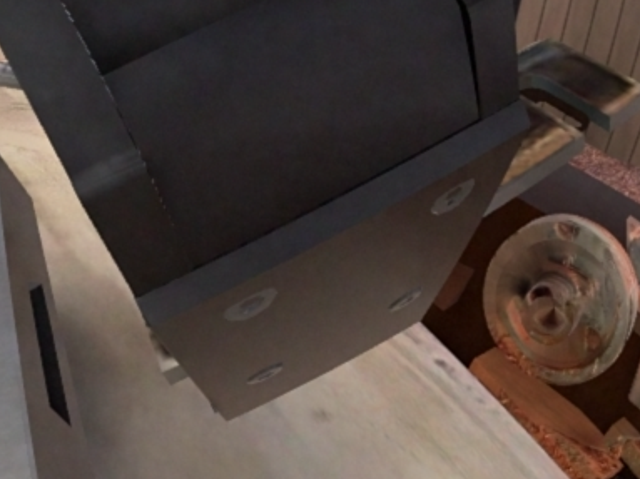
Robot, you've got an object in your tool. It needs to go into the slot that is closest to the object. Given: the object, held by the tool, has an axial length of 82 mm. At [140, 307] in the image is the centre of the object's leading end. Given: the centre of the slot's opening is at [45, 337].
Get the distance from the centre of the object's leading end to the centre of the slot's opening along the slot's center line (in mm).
13.1

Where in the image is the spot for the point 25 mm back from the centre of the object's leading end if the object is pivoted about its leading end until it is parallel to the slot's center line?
[303, 213]

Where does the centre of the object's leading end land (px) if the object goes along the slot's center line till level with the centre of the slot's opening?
[56, 352]

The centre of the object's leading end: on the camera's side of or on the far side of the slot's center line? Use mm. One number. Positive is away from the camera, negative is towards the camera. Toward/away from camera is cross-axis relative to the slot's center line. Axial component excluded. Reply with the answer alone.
1.2

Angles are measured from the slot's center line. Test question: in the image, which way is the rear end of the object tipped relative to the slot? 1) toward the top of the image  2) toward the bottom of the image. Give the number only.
2

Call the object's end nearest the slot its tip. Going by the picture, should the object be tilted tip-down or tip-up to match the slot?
tip-down

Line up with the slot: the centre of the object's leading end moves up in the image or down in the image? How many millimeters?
2.5 mm up

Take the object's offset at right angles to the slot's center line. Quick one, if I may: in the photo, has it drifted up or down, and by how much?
Down, 2.5 mm
